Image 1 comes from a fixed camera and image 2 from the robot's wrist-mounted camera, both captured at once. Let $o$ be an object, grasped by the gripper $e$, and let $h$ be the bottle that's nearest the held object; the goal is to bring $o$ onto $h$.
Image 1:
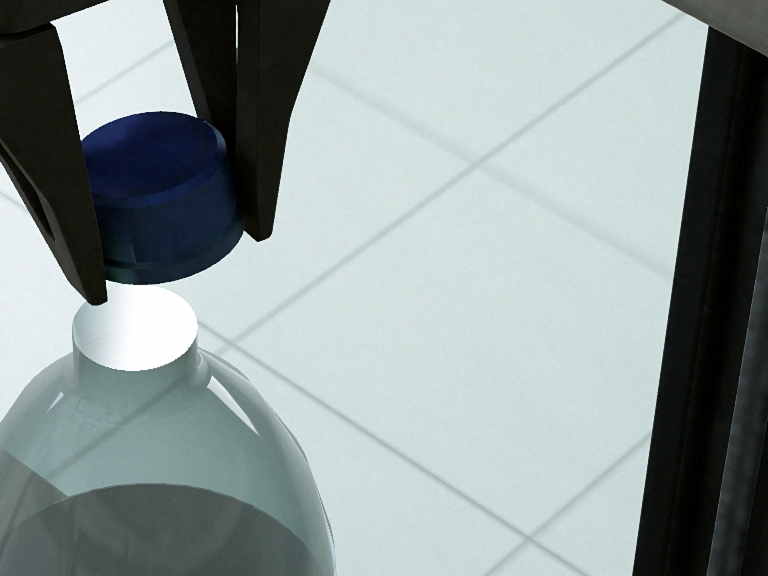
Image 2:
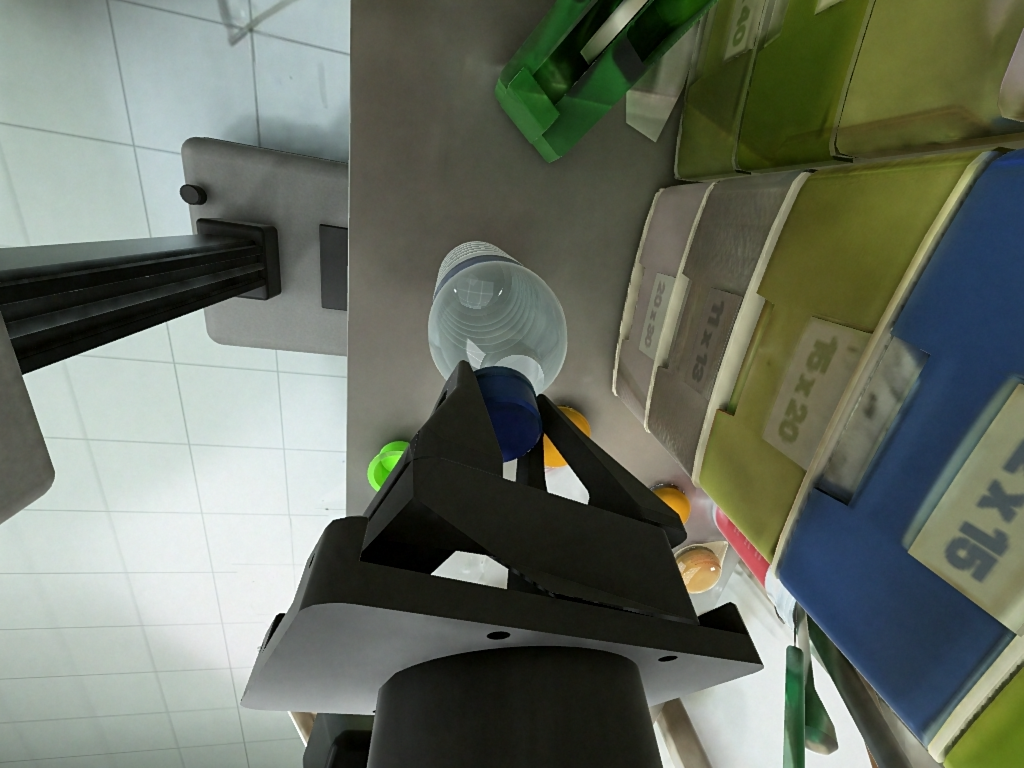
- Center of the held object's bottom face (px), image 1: [160, 232]
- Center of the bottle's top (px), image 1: [134, 326]
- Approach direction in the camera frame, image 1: [-0.03, 0.73, 0.68]
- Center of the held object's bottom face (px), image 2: [493, 402]
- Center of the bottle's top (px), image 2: [516, 381]
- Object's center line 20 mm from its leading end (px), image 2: [499, 434]
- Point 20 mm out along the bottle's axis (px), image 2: [523, 400]
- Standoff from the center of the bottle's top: 0.0166 m
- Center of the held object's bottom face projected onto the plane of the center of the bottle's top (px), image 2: [490, 386]
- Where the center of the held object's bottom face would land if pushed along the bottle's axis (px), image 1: [162, 291]

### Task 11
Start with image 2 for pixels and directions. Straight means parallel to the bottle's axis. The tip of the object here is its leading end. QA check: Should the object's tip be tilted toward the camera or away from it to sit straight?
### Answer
The tip should be tilted 11° away from the camera.
